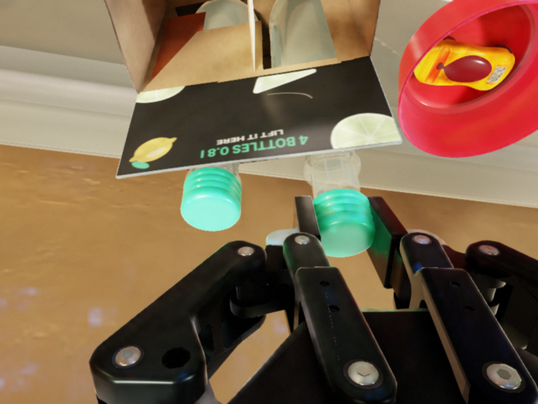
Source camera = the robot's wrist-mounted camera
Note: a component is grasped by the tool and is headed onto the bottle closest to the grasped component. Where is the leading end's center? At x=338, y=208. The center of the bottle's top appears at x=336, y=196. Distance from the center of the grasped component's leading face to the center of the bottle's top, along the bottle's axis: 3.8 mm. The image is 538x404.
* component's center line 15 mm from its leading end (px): x=343, y=237
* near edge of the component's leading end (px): x=334, y=187
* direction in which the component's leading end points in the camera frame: [-0.01, -0.76, 0.65]
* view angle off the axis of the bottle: 50°
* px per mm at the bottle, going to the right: 2.4
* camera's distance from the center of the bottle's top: 16.9 cm
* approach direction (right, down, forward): [-0.03, -0.76, 0.65]
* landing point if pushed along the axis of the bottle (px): x=337, y=201
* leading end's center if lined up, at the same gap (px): x=338, y=203
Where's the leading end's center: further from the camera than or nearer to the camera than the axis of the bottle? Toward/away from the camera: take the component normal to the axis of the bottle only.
further
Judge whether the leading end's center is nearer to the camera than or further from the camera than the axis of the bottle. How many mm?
further, 3.4 mm
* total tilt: 1°
